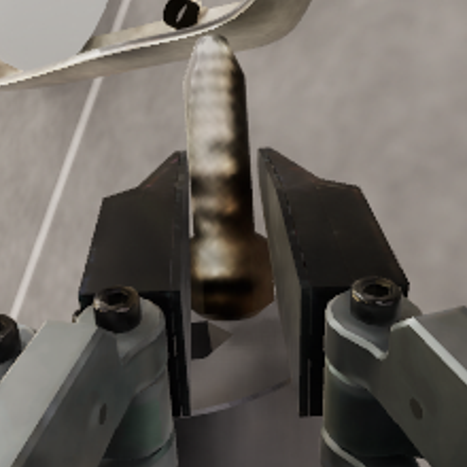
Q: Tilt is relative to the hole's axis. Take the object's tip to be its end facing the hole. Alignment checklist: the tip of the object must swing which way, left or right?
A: right

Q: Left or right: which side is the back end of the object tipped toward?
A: Right

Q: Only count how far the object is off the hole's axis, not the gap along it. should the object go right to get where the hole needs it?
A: no

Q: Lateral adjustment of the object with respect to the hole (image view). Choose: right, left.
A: Left

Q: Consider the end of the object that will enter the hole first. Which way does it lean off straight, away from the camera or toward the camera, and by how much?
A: Toward the camera, 5°

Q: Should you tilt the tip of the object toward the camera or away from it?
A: away
